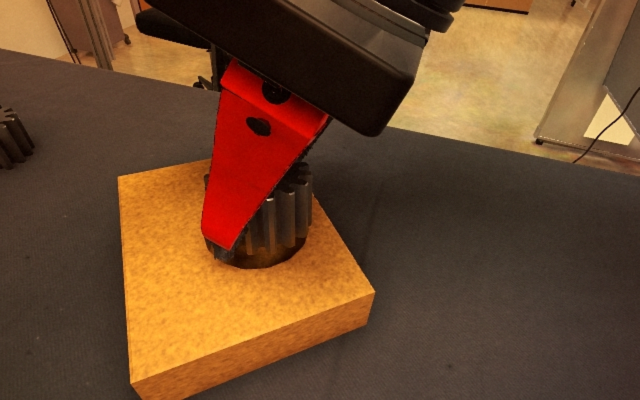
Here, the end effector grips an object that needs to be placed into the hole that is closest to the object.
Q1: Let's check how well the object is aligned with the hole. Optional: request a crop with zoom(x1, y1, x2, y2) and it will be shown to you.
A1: zoom(160, 140, 380, 360)
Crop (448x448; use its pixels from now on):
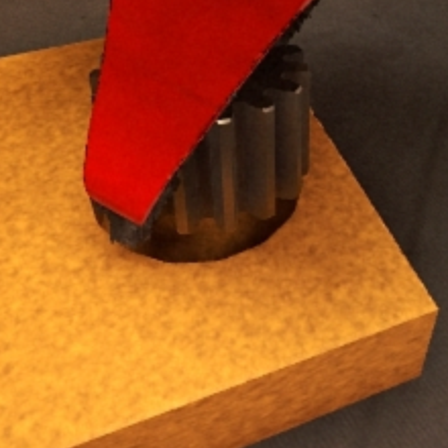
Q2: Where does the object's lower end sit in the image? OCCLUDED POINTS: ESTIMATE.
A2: [209, 169]
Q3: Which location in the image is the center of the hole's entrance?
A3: [197, 178]
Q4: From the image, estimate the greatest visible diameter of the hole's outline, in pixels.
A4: 213 px
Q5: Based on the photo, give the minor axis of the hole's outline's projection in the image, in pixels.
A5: 152 px
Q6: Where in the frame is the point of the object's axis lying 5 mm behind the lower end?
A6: [207, 150]
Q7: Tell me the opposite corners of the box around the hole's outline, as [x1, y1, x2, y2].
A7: [90, 108, 301, 262]
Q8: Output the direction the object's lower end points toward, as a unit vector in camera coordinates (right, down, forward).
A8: [-0.03, 0.85, 0.53]
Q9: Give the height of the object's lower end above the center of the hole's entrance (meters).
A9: 0.004 m
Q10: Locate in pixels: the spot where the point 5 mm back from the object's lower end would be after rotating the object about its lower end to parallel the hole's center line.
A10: [208, 153]
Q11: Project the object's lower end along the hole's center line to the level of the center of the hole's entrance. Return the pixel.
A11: [210, 183]
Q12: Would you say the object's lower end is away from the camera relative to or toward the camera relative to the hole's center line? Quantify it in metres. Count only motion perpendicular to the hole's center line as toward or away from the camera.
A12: Toward, 0.002 m
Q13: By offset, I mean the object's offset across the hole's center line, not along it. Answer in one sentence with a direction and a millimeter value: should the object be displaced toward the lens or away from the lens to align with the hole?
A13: It should be displaced 2 mm away from the lens.
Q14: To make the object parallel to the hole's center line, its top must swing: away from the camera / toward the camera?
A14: Toward
